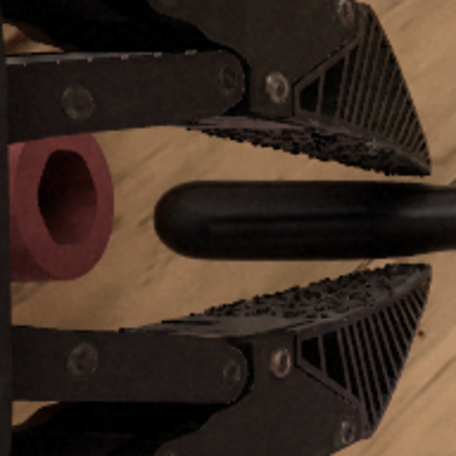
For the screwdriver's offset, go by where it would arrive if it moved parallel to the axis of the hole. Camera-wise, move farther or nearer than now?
Nearer
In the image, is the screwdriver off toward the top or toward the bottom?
Bottom
